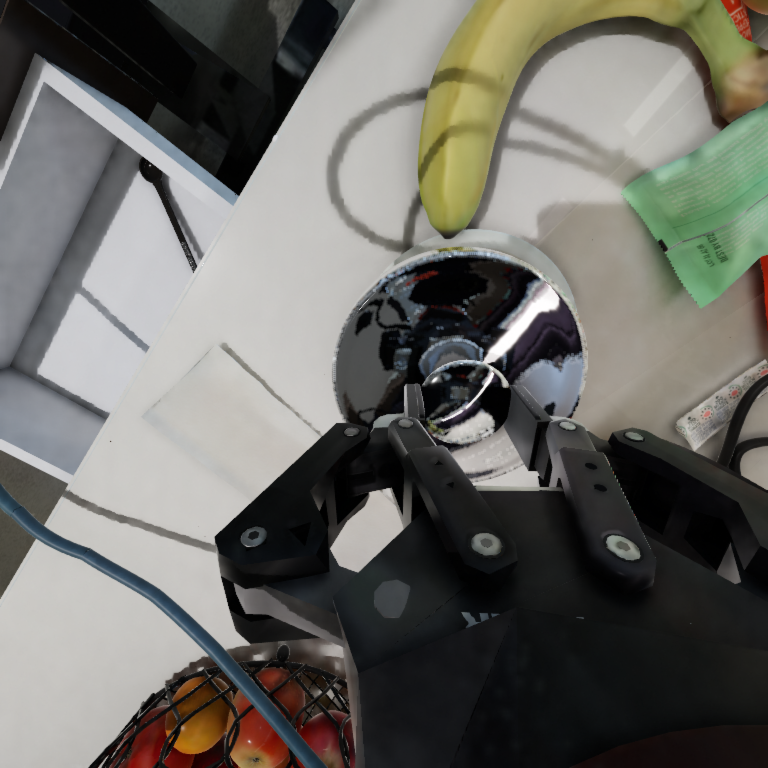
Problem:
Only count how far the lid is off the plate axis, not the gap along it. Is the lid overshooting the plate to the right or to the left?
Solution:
left
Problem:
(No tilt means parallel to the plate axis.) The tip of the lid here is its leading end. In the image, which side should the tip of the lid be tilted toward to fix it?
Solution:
Left
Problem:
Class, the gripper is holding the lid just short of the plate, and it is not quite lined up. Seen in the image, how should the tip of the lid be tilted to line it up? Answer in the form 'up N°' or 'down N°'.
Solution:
down 4°
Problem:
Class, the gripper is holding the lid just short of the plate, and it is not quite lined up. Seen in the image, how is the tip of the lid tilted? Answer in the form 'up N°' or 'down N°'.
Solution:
up 4°
